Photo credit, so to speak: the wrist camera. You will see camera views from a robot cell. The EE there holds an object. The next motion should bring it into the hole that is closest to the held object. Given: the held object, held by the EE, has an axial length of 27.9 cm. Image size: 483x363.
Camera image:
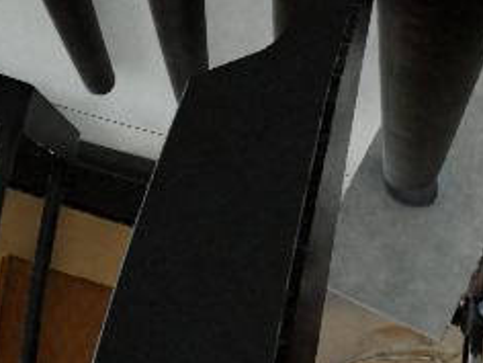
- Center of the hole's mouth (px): (417, 174)
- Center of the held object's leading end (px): (411, 164)
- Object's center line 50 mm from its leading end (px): (418, 126)

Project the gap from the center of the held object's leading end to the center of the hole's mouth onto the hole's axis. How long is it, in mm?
Can't tell exactly when looking along the axis: about 0 to 13 mm. A look from the side would help.
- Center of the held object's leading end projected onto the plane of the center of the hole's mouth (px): (410, 166)
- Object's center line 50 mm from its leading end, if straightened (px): (430, 130)

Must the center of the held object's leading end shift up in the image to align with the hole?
No

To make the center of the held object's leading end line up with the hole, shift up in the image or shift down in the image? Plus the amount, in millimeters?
Down, 3 mm

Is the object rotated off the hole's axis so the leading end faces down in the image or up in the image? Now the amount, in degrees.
Down, 1°

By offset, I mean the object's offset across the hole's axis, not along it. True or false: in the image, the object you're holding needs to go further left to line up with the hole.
False

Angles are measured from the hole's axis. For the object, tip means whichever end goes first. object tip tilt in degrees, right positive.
3

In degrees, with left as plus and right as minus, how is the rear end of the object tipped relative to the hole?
+3°
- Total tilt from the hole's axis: 4°
